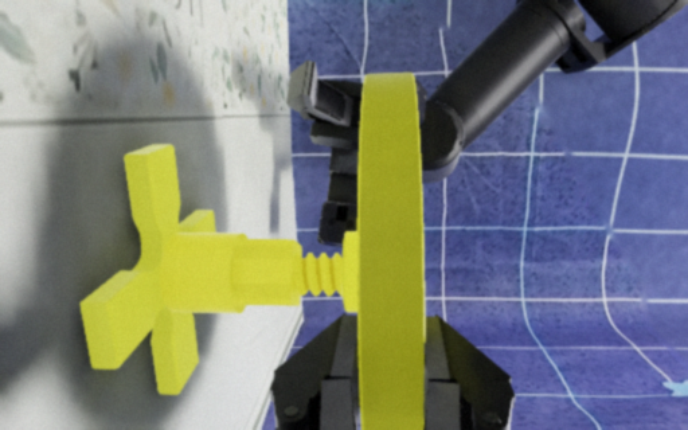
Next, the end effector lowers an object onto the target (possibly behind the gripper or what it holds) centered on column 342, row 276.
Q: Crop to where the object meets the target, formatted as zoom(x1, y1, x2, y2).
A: zoom(300, 220, 440, 360)
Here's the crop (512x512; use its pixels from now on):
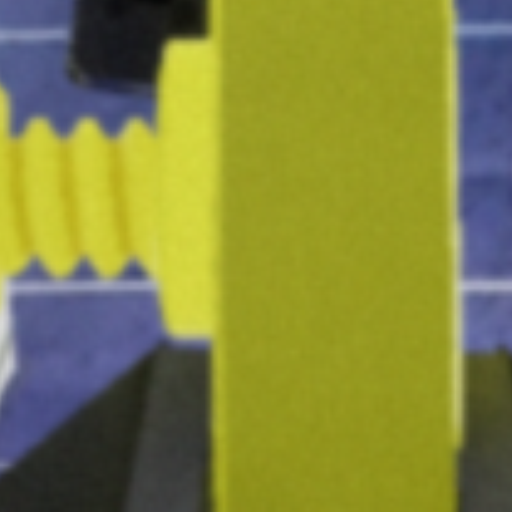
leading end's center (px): (169, 186)
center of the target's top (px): (156, 206)
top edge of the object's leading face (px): (169, 39)
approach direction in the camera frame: [-1.00, -0.01, 0.07]
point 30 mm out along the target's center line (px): (374, 210)
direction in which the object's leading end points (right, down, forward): [-1.00, 0.01, 0.10]
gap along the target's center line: 1.7 mm
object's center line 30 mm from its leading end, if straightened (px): (385, 189)
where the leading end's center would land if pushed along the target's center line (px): (157, 186)
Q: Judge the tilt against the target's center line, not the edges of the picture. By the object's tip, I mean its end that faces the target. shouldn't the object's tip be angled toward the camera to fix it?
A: yes
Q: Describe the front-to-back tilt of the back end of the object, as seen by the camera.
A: Leaning toward the camera
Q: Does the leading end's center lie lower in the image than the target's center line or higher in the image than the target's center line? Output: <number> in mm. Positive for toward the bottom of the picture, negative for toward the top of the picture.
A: -2.8
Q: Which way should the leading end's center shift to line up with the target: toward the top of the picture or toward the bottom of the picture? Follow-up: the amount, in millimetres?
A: down, 2.8 mm
